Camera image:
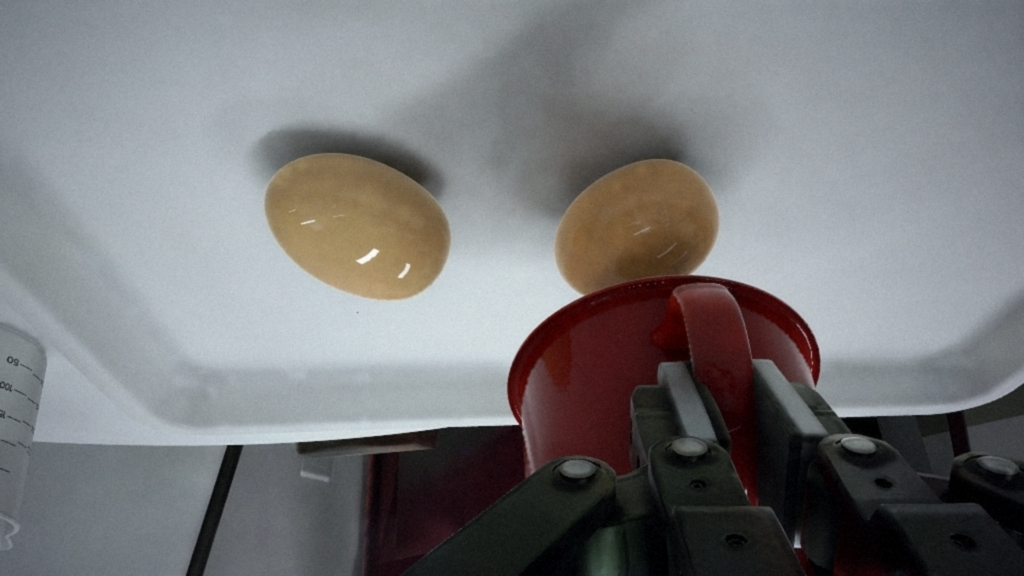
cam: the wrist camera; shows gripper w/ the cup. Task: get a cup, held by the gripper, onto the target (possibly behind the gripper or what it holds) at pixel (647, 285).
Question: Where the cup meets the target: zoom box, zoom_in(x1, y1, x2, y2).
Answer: zoom_in(430, 166, 840, 576)
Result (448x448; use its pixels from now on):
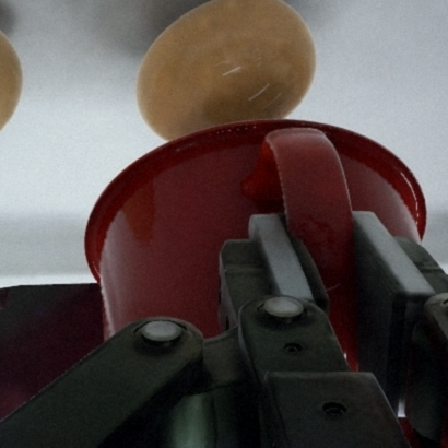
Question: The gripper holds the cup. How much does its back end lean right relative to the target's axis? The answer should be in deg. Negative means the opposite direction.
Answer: +1.8
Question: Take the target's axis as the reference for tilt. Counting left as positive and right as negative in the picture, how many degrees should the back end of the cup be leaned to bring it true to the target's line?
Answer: 1.8°
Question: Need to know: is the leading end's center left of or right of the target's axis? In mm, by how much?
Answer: left, 0.5 mm
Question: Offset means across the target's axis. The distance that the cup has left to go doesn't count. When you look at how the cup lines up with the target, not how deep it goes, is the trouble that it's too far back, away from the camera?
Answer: No
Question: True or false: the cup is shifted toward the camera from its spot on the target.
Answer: True
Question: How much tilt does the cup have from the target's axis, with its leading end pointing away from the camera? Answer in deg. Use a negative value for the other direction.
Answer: +15.8
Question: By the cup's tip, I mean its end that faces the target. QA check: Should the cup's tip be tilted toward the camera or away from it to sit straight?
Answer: The tip should be tilted 15.8° toward the camera.
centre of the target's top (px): (237, 131)
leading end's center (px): (249, 233)
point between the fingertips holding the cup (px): (307, 258)
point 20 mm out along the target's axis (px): (245, 190)
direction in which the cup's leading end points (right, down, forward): [0.00, -0.70, 0.71]
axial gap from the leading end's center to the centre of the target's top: 34.9 mm
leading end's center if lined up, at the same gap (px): (252, 238)
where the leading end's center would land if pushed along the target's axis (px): (234, 124)
